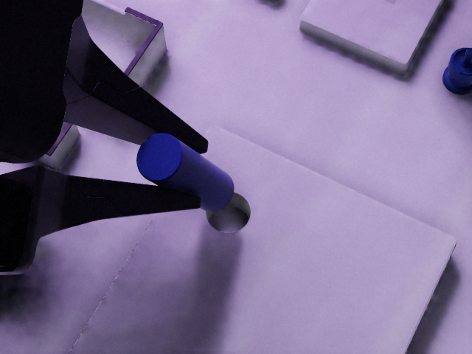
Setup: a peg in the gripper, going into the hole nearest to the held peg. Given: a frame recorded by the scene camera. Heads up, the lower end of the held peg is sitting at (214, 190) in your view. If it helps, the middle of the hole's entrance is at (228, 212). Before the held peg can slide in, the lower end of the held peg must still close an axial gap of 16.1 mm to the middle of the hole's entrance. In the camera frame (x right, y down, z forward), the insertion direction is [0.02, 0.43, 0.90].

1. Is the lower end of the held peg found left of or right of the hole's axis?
left
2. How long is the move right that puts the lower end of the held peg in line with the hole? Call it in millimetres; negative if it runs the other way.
4.7
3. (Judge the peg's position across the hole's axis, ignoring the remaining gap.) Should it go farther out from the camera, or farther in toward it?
Farther in toward the camera, 2.1 mm.
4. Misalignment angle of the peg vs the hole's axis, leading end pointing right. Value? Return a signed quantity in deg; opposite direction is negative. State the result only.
19
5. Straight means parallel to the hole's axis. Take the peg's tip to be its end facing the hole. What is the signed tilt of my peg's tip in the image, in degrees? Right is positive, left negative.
19°
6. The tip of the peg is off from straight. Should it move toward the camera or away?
toward
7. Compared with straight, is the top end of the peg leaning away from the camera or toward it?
Toward
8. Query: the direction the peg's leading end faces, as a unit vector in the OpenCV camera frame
[0.33, 0.23, 0.91]
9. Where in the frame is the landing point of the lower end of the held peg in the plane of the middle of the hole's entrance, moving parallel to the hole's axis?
(215, 208)
